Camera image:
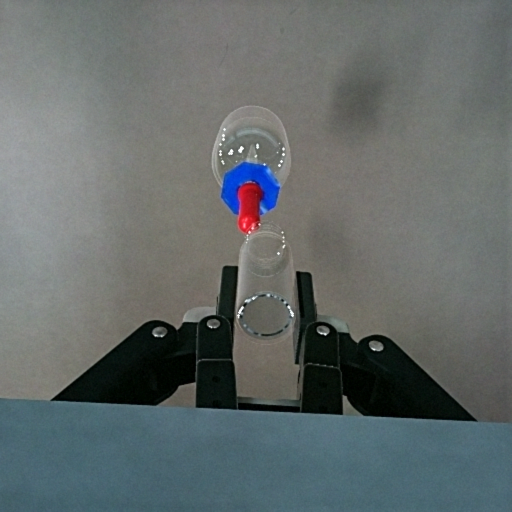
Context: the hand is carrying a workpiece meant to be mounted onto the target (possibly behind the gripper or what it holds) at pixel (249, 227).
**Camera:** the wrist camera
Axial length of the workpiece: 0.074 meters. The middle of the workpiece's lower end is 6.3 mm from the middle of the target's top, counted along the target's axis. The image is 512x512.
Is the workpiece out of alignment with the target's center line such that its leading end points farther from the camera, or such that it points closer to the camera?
farther
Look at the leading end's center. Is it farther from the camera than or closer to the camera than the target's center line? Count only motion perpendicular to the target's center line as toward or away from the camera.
farther
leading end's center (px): (265, 239)
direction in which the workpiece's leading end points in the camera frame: [0.02, -0.48, 0.88]
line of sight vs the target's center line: 30 degrees
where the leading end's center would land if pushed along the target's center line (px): (265, 233)
